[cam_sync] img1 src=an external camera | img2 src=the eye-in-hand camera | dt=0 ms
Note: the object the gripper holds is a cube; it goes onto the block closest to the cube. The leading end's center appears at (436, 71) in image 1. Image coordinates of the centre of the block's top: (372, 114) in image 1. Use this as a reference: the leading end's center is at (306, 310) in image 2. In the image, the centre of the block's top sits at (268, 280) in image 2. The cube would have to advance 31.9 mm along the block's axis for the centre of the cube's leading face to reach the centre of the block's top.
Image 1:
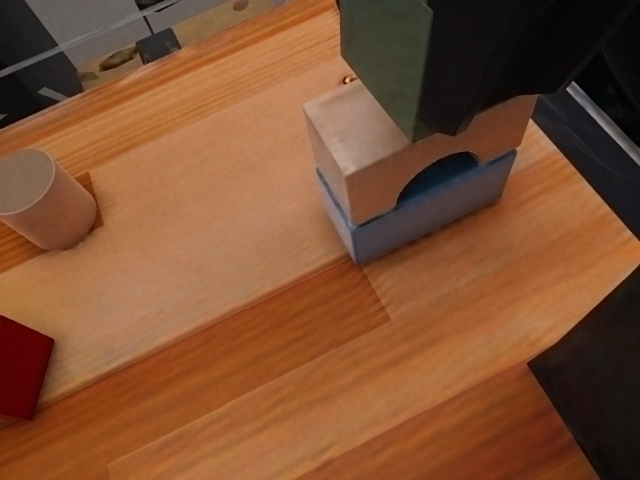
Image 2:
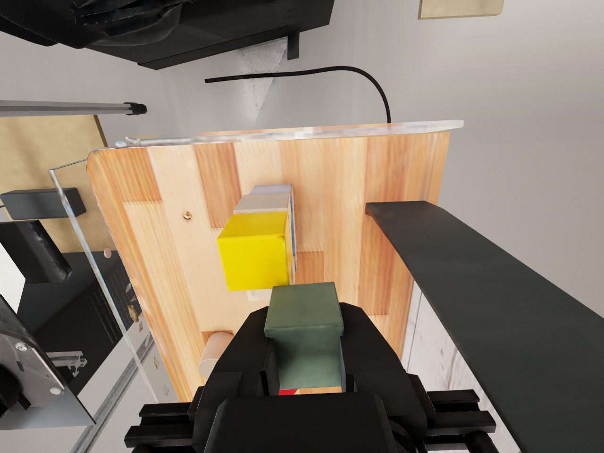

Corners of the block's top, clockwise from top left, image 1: (299, 103), (396, 58), (450, 127), (344, 177)
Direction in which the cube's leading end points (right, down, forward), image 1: [0.05, 0.49, 0.87]
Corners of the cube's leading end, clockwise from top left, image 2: (272, 285), (334, 280), (337, 333), (280, 337)
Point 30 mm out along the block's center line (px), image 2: (262, 317)
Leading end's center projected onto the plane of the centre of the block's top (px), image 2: (304, 271)
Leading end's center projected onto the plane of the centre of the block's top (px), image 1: (428, 161)
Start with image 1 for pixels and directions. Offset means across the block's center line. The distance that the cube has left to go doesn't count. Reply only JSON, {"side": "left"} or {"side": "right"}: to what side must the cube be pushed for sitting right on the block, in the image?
{"side": "left"}
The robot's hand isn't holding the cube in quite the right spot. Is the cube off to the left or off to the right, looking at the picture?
It's off to the right.
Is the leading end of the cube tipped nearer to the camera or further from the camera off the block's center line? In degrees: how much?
3 deg nearer
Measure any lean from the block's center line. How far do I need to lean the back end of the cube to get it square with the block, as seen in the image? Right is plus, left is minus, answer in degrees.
-5°
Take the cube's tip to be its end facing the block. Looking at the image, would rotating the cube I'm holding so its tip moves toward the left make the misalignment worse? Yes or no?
Yes
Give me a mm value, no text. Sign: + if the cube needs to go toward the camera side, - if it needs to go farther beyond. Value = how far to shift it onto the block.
-16.4
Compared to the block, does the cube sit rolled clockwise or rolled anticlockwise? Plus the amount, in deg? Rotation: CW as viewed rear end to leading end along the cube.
2 deg anticlockwise
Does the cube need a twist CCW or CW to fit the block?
It needs a 2° twist CW.
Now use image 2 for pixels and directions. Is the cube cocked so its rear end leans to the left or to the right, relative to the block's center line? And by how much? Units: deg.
1 deg left
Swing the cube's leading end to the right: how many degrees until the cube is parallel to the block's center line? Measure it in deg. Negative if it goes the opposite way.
-1
